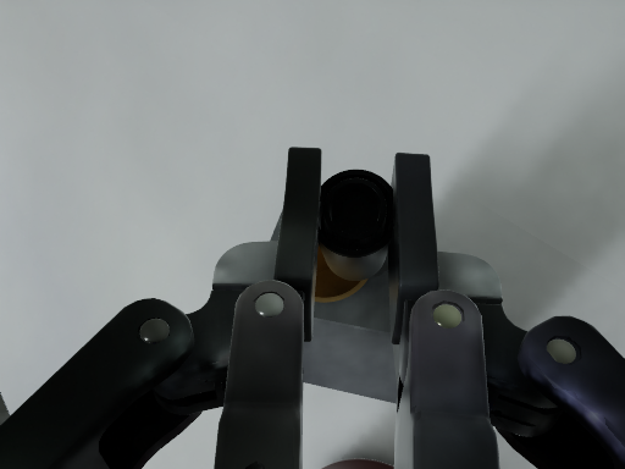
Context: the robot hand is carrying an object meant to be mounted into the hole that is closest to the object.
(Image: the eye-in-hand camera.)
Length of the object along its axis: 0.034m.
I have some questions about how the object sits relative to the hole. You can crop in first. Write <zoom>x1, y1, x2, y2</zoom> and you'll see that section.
<zoom>210, 80, 470, 340</zoom>
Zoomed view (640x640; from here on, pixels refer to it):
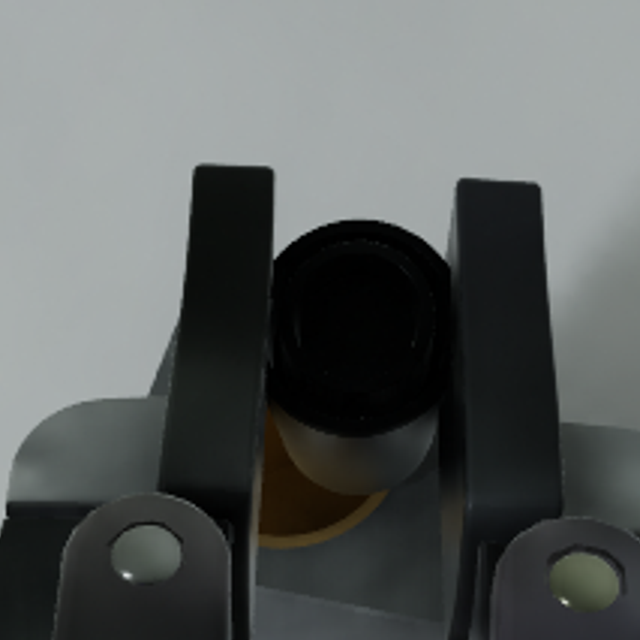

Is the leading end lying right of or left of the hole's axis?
right

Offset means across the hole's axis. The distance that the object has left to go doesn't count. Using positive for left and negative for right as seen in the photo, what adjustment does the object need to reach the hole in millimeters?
+7.5 mm

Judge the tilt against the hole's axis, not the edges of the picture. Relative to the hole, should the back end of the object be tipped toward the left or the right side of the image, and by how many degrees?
Toward the left side, 2 degrees

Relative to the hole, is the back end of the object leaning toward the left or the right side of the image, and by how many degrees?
Toward the right side, 2 degrees

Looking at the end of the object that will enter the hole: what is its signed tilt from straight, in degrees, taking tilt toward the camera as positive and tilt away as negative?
-20°

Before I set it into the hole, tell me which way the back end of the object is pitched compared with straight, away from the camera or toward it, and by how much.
Toward the camera by 20°

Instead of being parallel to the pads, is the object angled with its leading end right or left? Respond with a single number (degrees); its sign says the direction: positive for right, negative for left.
2
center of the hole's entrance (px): [290, 445]
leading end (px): [357, 418]
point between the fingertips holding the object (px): [359, 252]
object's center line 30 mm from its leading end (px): [358, 328]
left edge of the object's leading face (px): [279, 432]
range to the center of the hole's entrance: 18.0 cm
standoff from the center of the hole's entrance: 3.5 mm
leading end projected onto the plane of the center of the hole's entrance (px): [360, 437]
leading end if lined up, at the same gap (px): [286, 427]
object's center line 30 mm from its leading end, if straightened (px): [327, 230]
